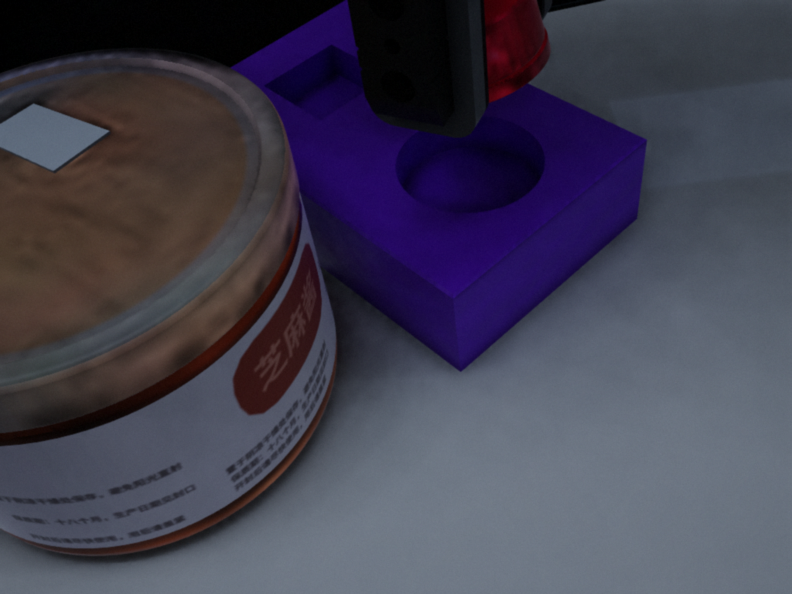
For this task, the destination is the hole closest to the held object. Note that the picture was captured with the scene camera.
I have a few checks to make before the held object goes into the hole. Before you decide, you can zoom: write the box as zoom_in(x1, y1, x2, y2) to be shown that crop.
zoom_in(330, 10, 690, 370)
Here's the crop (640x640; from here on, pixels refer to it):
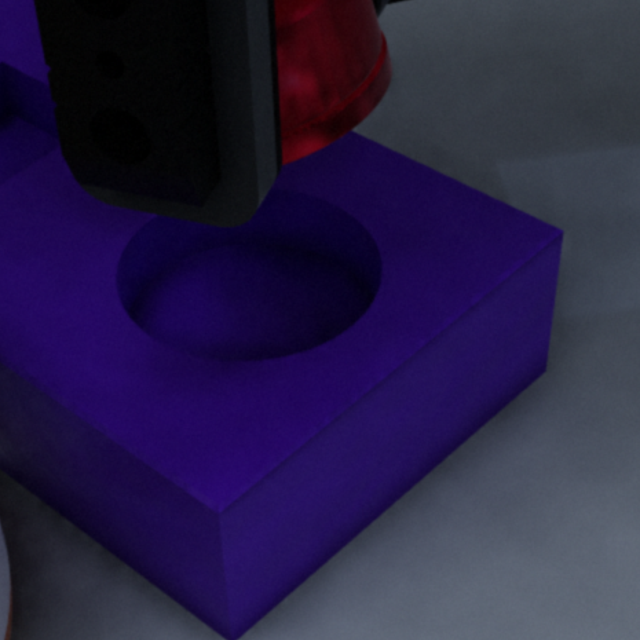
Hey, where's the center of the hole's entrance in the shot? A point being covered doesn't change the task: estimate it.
(247, 269)
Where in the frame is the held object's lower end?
(260, 102)
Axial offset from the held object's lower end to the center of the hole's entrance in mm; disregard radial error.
22.4 mm
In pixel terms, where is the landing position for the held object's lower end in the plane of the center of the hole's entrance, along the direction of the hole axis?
(269, 255)
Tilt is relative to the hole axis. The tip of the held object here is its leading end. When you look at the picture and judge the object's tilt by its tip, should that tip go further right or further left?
The tip should go further left.
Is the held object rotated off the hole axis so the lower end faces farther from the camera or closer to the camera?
closer
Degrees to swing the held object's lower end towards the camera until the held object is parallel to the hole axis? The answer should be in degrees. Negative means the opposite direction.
-6
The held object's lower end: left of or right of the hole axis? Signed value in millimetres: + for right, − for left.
2.8
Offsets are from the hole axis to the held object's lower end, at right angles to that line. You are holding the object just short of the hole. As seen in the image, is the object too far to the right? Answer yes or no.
Yes
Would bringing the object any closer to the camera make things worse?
No
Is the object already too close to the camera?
No
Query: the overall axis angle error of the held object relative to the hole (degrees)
14 degrees
